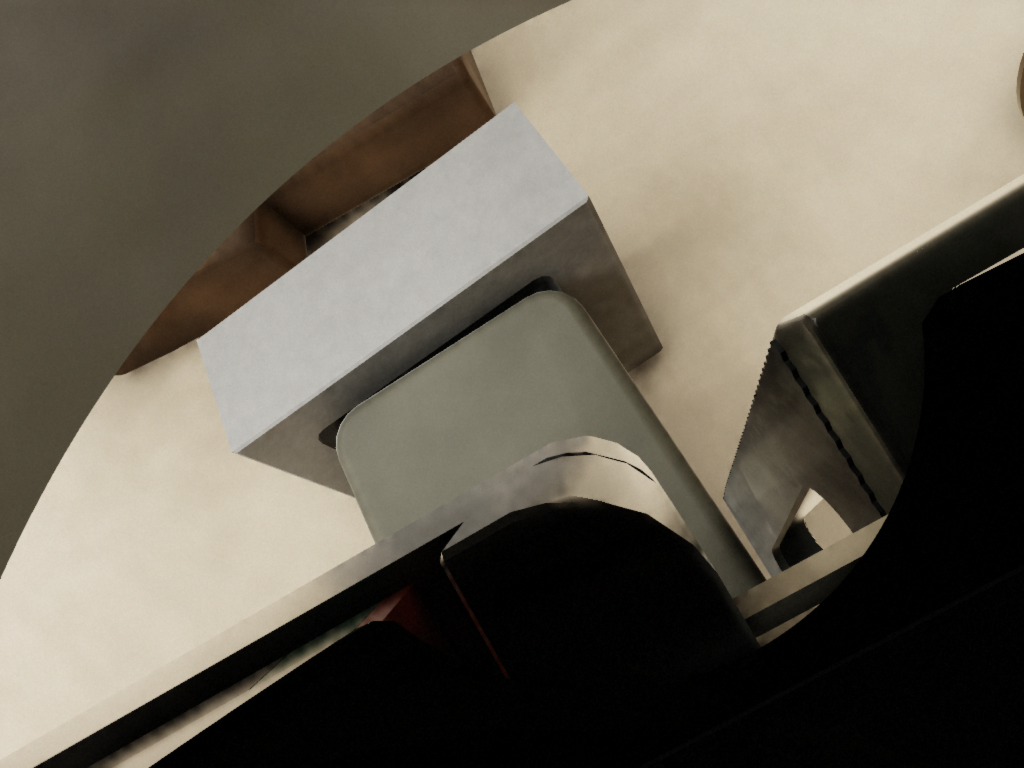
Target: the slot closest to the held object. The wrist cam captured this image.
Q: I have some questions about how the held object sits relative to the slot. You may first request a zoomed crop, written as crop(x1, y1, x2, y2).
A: crop(250, 100, 720, 570)
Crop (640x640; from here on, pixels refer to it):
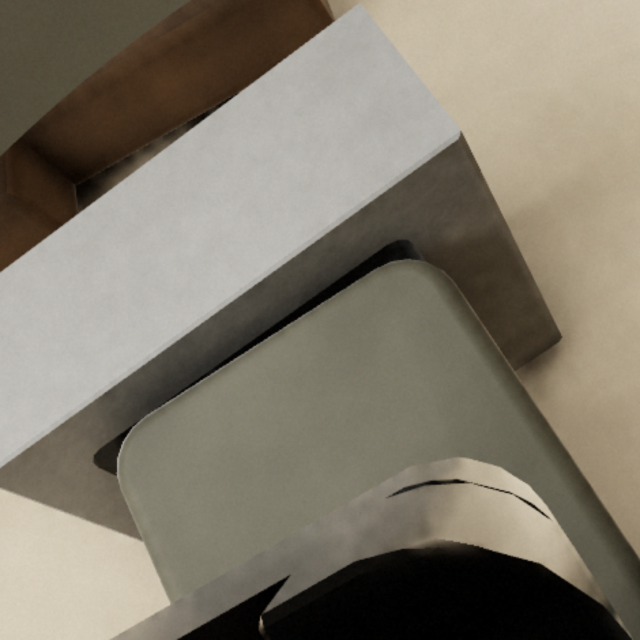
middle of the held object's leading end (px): [271, 353]
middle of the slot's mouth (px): [266, 369]
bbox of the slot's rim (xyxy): [93, 244, 433, 483]
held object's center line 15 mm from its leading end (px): [317, 438]
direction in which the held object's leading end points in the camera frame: [-0.46, -0.79, 0.41]
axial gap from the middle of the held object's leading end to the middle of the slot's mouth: 2.5 mm
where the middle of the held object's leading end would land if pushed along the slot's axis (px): [264, 340]
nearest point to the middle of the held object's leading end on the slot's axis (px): [272, 382]

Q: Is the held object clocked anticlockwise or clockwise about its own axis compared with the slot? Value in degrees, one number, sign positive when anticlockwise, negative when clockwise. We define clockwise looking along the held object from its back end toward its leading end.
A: -4

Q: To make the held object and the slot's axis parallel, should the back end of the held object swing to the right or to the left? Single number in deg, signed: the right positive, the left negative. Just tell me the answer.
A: 0

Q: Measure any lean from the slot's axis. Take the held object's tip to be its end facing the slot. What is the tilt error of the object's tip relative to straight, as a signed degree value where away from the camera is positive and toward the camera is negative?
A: -5°

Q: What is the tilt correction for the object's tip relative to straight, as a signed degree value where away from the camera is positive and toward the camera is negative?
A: +5°

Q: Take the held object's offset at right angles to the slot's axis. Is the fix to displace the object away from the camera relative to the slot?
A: Yes

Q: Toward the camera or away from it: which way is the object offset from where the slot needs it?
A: Toward
